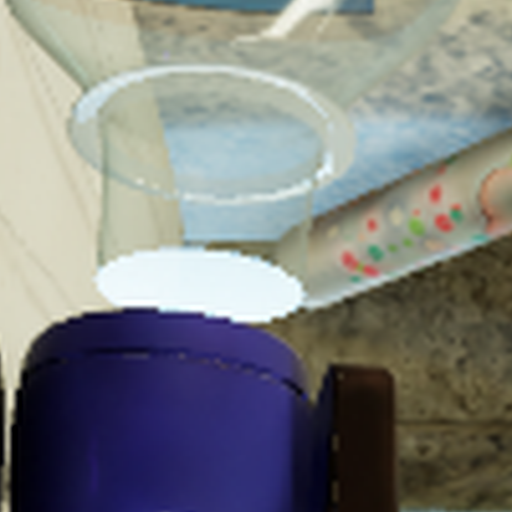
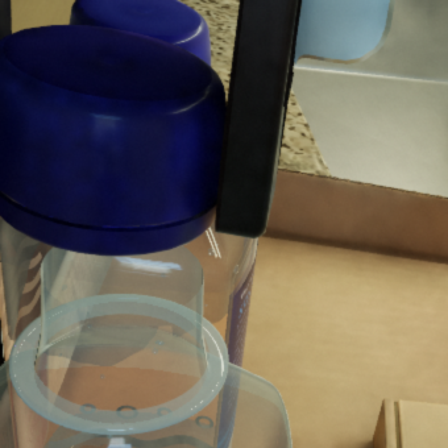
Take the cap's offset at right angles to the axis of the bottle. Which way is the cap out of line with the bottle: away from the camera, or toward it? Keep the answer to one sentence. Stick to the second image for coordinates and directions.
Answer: It is out of line away from the camera.

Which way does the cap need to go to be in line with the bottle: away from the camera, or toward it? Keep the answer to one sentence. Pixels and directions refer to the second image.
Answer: It needs to go toward the camera.

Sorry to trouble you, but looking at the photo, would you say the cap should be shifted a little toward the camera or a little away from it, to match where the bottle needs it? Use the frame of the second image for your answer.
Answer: toward

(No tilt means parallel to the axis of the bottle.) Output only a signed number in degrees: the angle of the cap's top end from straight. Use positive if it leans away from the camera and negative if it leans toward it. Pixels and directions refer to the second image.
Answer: 4

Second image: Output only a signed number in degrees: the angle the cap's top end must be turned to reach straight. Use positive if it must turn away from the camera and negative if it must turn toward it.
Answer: -4

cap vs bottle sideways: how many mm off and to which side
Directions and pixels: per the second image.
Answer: 2.2 mm, left

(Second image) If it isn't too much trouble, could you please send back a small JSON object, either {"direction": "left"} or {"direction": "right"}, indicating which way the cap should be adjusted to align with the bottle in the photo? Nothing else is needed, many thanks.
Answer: {"direction": "right"}
